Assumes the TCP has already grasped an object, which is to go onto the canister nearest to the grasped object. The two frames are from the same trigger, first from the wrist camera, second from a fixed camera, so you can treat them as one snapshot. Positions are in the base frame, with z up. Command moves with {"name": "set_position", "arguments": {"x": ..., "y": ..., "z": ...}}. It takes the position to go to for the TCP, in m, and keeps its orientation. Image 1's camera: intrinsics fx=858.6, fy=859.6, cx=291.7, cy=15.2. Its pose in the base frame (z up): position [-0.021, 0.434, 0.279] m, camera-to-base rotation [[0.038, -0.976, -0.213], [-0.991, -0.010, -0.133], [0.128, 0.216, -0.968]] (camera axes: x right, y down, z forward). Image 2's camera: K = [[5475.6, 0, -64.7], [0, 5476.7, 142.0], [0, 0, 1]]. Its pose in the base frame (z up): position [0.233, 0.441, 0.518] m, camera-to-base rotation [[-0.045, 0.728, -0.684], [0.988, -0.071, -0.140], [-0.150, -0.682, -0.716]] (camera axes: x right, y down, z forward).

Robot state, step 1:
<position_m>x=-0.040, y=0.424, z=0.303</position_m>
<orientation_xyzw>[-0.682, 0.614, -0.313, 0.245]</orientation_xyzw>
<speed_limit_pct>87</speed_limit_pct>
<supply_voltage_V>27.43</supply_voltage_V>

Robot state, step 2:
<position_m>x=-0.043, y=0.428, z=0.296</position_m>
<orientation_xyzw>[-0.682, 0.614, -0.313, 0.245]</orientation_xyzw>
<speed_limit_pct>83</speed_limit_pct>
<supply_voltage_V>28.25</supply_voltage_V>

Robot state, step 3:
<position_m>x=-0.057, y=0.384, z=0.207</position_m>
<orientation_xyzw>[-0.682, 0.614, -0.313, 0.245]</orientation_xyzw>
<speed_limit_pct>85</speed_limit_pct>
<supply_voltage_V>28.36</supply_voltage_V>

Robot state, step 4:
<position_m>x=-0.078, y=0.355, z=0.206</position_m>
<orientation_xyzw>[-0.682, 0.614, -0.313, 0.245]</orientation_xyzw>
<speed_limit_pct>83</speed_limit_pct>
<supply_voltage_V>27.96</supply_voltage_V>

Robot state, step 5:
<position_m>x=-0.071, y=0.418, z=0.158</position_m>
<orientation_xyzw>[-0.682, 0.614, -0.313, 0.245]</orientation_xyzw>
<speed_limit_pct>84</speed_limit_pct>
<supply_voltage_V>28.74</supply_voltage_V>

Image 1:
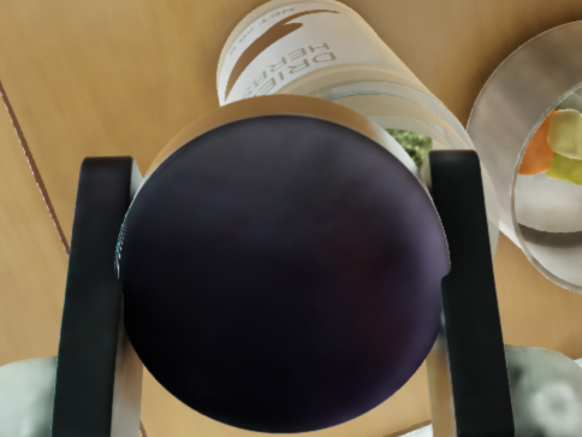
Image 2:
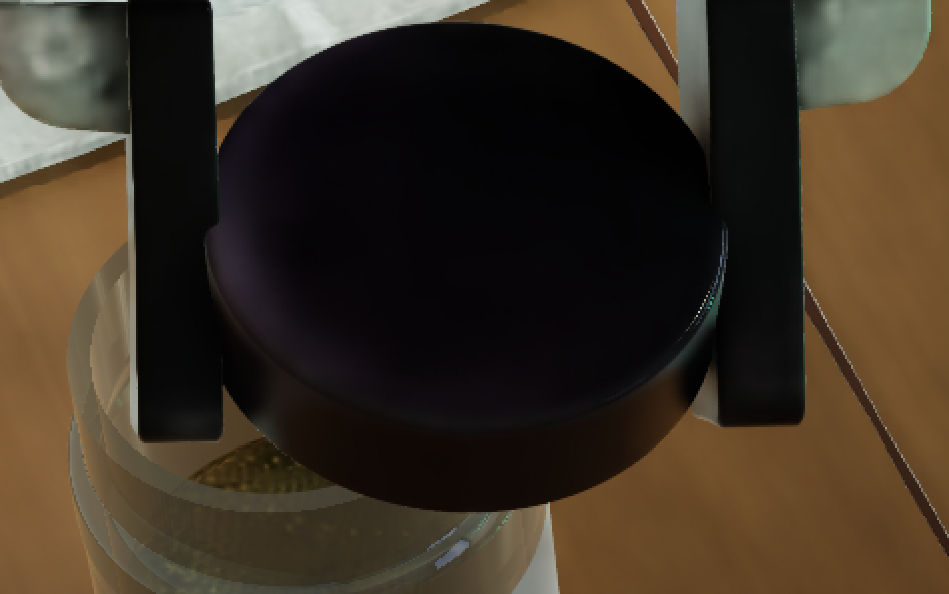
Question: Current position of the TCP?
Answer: x=-0.071, y=0.418, z=0.158
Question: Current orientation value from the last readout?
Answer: [-0.682, 0.614, -0.313, 0.245]
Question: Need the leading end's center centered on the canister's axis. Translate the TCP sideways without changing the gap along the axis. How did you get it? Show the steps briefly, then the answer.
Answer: Now at x=-0.071, y=0.418, z=0.158
Move by x=-0.002, y=-0.015, z=0.000
x: -0.071 - 0.002 = -0.073
y: 0.418 - 0.015 = 0.403
z: 0.158 + 0.000 = 0.158
Answer: {"name": "set_position", "arguments": {"x": -0.073, "y": 0.403, "z": 0.158}}
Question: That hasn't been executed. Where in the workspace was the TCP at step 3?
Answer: x=-0.057, y=0.384, z=0.207
